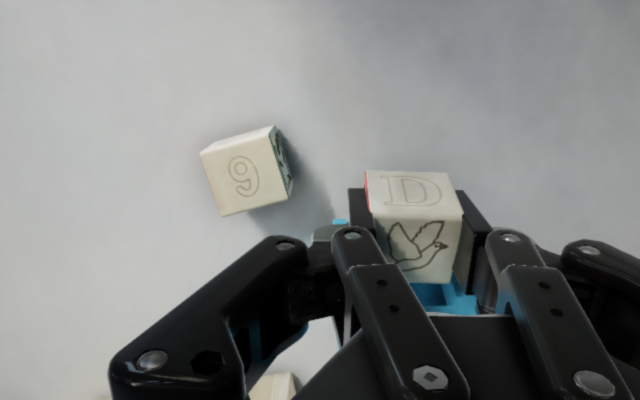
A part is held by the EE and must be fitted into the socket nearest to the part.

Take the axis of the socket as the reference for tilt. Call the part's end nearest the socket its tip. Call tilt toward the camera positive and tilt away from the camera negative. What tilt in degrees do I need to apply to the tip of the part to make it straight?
-8°
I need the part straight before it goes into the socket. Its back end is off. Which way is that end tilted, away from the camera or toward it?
Away from the camera.
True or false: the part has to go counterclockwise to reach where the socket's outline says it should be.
True.
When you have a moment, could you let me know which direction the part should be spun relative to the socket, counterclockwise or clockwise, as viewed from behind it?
Counterclockwise
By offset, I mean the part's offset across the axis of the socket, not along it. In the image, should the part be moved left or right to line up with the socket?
Right
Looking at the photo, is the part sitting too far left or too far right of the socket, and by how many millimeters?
Too far left, 3.2 mm
